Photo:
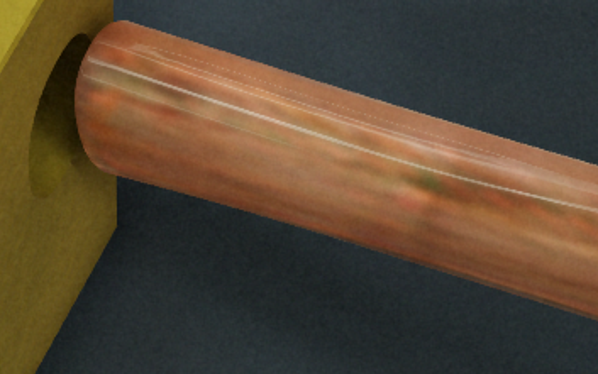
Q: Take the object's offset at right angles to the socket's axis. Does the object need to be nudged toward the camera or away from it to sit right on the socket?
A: Toward it

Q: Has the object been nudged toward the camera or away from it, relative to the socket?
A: Away from it

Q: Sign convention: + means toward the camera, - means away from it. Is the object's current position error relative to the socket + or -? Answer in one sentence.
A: The error is -.

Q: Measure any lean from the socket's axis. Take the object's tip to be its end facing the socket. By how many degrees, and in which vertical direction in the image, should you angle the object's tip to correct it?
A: 3° up

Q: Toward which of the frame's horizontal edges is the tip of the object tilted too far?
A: Toward the bottom edge

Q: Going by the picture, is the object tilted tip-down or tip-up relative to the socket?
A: tip-down

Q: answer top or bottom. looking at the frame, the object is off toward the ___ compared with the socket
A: top

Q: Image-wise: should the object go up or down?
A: Down

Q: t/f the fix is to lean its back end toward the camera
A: false
